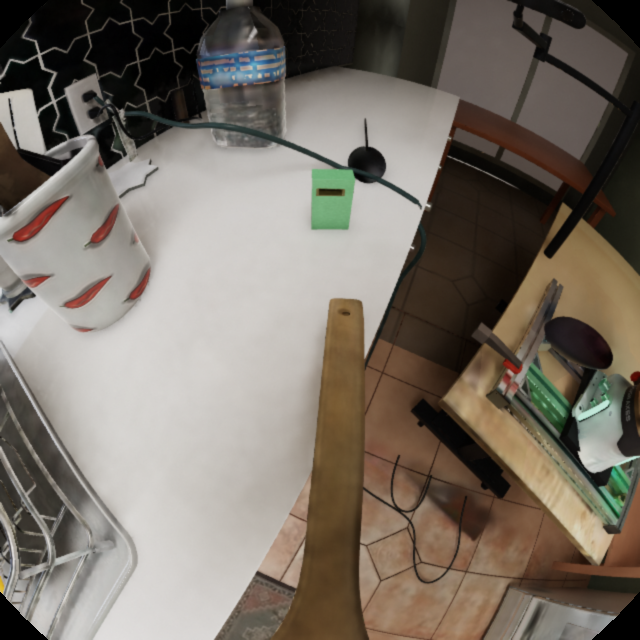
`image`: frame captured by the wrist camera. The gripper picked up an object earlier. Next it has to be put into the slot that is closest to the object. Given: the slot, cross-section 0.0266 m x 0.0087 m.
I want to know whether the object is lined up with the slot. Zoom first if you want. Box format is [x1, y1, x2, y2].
[160, 150, 510, 500]
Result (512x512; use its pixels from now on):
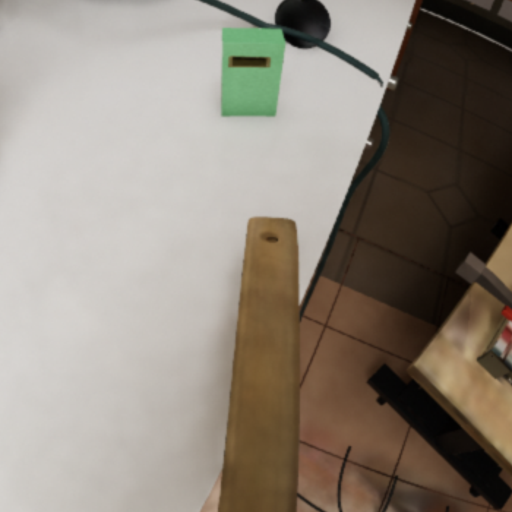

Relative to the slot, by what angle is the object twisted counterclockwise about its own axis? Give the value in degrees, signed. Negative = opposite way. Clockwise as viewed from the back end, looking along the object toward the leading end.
3

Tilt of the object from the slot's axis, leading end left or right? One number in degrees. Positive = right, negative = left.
4

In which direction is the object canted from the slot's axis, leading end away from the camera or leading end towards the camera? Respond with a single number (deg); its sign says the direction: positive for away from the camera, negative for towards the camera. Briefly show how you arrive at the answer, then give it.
If it were straight, the object would be seen about 56° from end-on
It's seen about 29° from end-on
Its back end leans 56 - 29 = 27° towards the camera, so its leading end points away from the camera
=> 27

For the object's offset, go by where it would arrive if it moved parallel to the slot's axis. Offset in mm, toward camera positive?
3.5 mm

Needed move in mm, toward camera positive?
-3.5 mm
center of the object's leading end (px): [271, 222]
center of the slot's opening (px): [249, 61]
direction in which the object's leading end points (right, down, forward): [0.09, -0.55, 0.83]
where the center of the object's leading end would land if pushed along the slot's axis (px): [249, 58]
